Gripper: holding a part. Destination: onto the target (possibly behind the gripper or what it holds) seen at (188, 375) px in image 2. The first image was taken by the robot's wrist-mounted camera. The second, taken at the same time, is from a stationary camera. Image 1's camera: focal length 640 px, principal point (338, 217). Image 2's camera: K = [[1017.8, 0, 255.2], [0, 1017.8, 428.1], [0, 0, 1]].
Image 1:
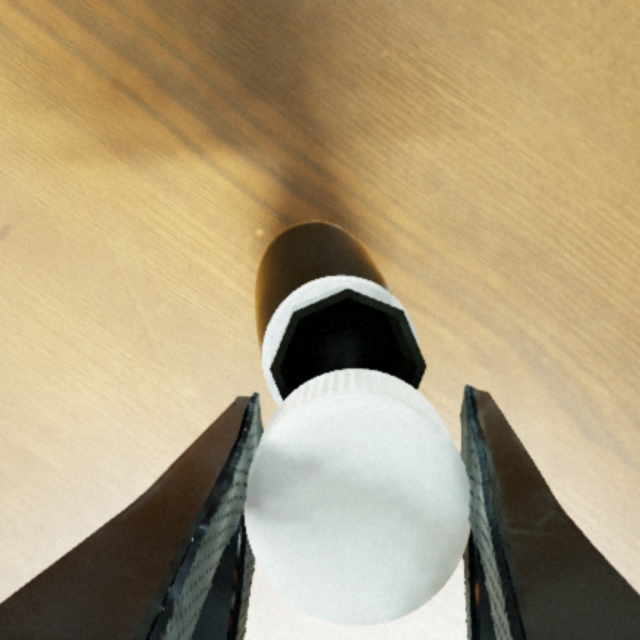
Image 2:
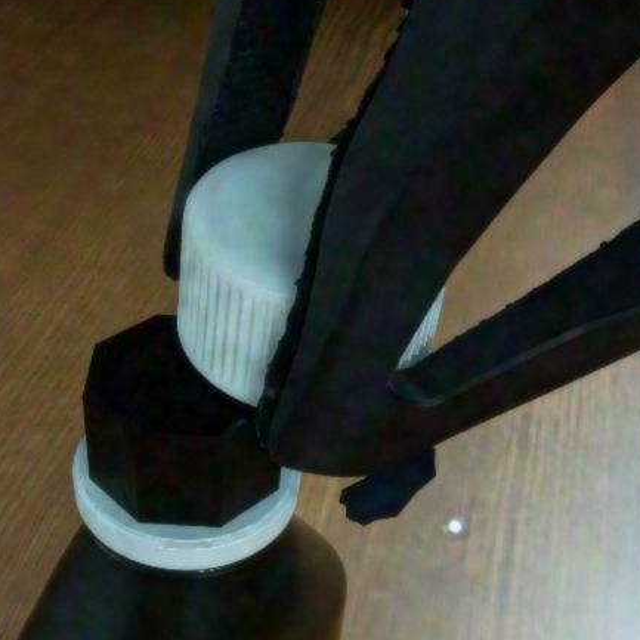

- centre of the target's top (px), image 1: (349, 367)
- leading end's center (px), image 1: (356, 470)
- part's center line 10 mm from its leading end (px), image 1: (357, 492)
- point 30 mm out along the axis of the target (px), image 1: (373, 409)
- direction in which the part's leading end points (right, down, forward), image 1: [0.01, 0.09, 1.00]
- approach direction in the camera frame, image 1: [-0.08, 0.07, 0.99]
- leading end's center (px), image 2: (304, 325)
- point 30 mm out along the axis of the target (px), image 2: (189, 138)
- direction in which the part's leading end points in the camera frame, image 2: [-0.07, 0.67, 0.74]
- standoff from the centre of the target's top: 4 mm
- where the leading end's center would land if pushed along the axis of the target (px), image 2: (302, 349)
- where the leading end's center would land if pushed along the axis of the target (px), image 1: (353, 462)
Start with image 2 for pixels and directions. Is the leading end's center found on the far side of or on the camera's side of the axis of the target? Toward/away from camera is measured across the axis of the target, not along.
far side
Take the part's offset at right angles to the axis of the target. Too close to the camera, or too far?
Too far.
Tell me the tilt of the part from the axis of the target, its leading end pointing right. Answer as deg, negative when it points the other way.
-1
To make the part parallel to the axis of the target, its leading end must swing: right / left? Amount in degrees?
1° right
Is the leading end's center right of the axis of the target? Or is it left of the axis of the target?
right
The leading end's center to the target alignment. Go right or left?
left
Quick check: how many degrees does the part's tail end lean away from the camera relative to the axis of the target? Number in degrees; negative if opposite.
-5
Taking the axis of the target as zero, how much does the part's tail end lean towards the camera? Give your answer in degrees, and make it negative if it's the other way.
5
